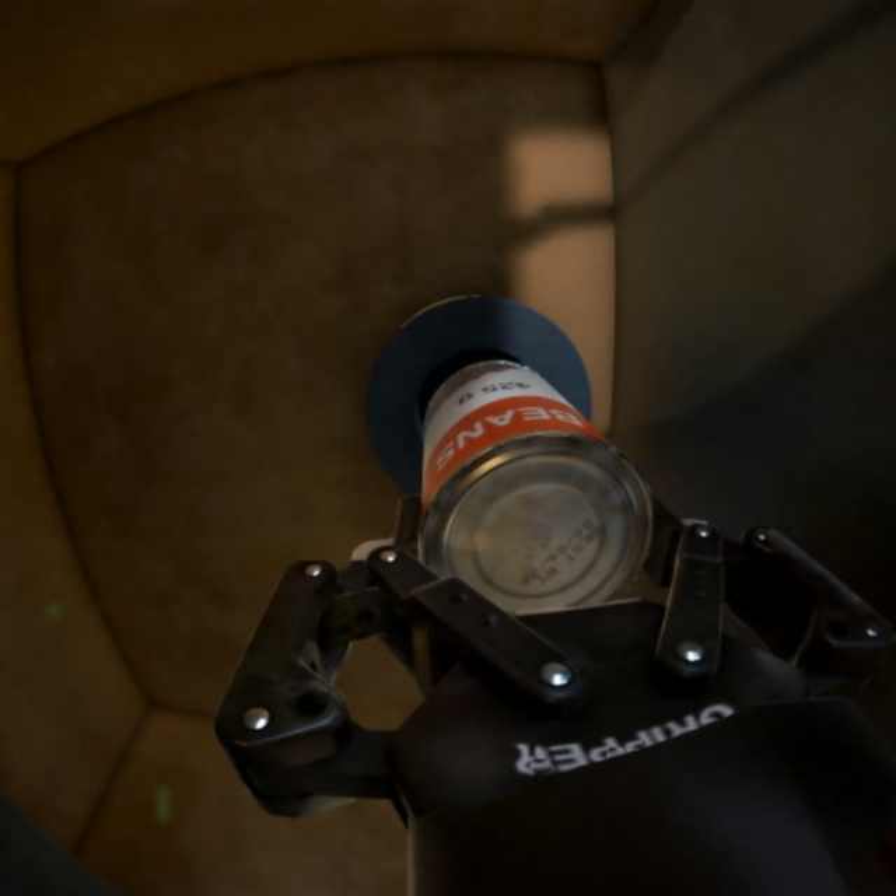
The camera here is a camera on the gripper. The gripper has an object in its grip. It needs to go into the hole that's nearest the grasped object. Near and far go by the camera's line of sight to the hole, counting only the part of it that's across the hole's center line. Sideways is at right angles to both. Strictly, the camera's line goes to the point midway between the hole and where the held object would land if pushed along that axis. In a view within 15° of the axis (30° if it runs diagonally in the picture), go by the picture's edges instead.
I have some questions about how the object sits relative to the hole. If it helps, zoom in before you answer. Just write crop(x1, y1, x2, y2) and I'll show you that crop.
crop(330, 220, 700, 590)
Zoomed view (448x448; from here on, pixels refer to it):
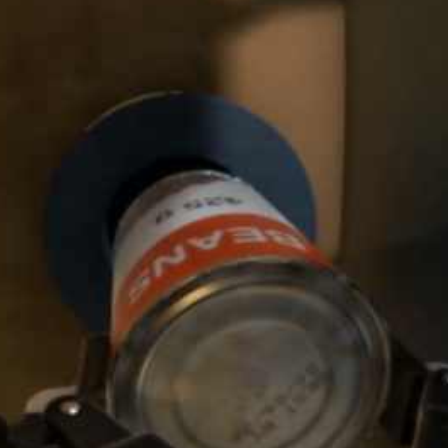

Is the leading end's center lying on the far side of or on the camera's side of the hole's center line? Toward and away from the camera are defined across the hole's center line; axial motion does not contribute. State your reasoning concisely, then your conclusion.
Leading end at (200, 256), hole at (183, 234)
Gap along the axis ≈ 27.7 mm
Pushed straight in, it lands at (192, 239)
Its miss has a component of 8.3 px away from the camera
Scale that way ≈ 2.02 px/mm
Offset = 8.3 / 2.02 = 4.1 mm
=> Far side

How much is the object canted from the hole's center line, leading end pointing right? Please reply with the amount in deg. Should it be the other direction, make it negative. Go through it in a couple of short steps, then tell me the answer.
Leading end at (200, 256)
50 mm back along its center line: (219, 302)
If it were straight, that would be at (219, 299)
The difference has a component of 1.5 px left
At about 2.88 px/mm, that's 1.5 / 2.88 = 0.5 mm
Its tail end leans asin(0.5 / 50) = 1° that way, so its leading end points right
=> 1

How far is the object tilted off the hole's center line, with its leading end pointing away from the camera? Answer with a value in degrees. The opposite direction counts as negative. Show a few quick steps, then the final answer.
If it were straight, the object would be seen about 19° from end-on
It's seen about 20° from end-on
Its tail end leans 20 - 19 = 1° away from the camera, so its leading end points towards the camera
=> -1

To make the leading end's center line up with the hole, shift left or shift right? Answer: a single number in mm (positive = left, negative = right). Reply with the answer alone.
3.5

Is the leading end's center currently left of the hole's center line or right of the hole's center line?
Right

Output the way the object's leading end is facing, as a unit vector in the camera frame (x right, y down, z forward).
[-0.03, -0.35, 0.94]
